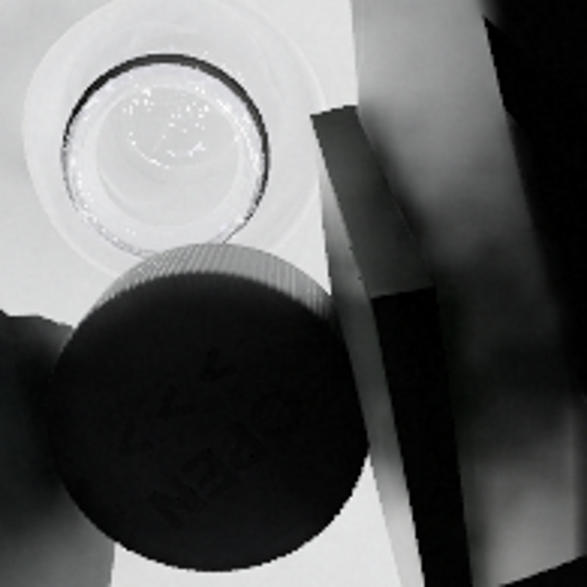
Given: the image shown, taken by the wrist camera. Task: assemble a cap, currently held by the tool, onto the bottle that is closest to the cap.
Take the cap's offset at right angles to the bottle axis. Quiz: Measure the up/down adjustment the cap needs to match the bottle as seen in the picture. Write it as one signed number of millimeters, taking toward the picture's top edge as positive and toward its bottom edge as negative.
+18.4 mm
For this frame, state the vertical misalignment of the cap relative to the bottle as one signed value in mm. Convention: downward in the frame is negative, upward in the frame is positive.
-18.4 mm
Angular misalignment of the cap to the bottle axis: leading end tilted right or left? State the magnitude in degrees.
right, 6°
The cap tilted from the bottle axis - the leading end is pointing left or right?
right
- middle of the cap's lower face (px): [216, 385]
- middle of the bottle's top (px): [162, 170]
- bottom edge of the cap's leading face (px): [218, 514]
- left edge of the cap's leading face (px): [73, 380]
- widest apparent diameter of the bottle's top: 189 px
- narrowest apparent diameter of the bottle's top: 184 px
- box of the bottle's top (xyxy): [69, 76, 256, 262]
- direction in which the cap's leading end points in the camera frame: [0.04, -0.07, 1.00]
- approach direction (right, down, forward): [-0.07, -0.09, 0.99]
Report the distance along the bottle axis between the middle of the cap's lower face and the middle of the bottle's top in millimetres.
Unclear when looking along the axis: roughly 21 to 34 mm. A side view would settle it.
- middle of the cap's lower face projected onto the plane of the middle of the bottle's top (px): [211, 306]
